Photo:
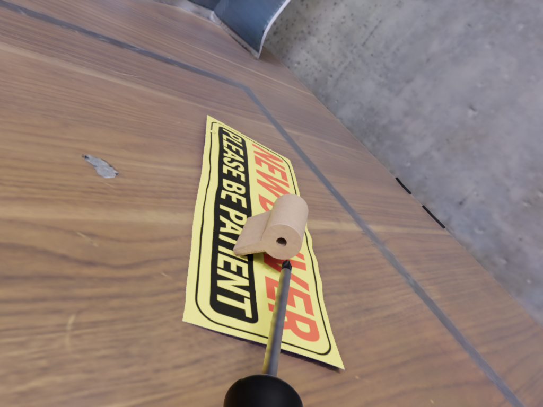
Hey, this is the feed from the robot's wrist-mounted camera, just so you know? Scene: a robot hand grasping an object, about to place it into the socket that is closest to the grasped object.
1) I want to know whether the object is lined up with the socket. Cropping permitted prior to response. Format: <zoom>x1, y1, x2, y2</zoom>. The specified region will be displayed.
<zoom>250, 220, 350, 320</zoom>
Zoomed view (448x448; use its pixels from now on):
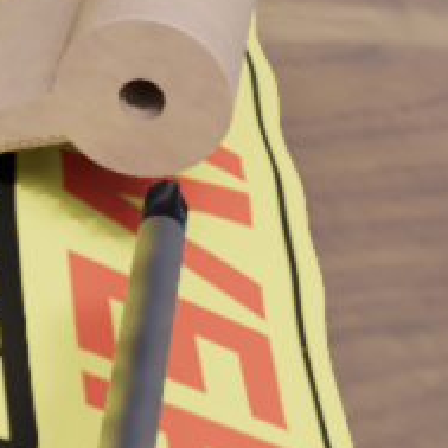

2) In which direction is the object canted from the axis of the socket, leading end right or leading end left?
Left

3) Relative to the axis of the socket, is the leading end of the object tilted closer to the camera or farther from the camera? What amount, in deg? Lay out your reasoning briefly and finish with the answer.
If it were straight, the object would be seen about 33° from end-on
It's seen about 29° from end-on
Its tail end leans 33 - 29 = 4° closer to the camera, so its leading end points farther from the camera
Answer: Farther, 4 deg

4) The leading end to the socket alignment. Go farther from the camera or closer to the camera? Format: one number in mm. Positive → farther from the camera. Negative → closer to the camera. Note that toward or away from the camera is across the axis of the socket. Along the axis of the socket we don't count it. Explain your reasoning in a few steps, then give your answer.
Leading end at [170, 182], socket at [141, 99]
Gap along the axis ≈ 21.0 mm
Pushed straight in, it lands at [189, 101]
Its miss has a component of 10.4 px closer to the camera
Scale that way ≈ 6.12 px/mm
Offset = 10.4 / 6.12 = 1.7 mm
Answer: +1.7

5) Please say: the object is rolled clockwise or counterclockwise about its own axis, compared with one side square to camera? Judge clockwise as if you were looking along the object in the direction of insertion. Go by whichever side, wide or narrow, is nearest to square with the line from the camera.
Counterclockwise

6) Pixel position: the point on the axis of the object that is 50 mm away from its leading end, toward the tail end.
[132, 406]

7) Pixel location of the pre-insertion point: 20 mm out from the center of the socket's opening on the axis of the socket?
[120, 175]

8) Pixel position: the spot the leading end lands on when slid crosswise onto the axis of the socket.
[119, 179]
